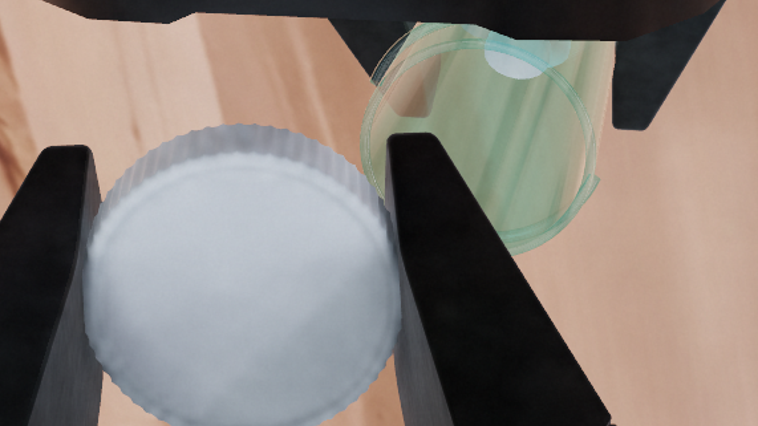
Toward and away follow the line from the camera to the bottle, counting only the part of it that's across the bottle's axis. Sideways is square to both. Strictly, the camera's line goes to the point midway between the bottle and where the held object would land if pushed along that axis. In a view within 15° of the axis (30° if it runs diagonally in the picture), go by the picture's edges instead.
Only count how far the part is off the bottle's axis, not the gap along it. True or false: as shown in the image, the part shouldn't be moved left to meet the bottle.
True

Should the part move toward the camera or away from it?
toward

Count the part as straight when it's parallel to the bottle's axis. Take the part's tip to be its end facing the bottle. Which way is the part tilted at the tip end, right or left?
Left

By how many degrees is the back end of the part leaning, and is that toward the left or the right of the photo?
13°, toward the right.
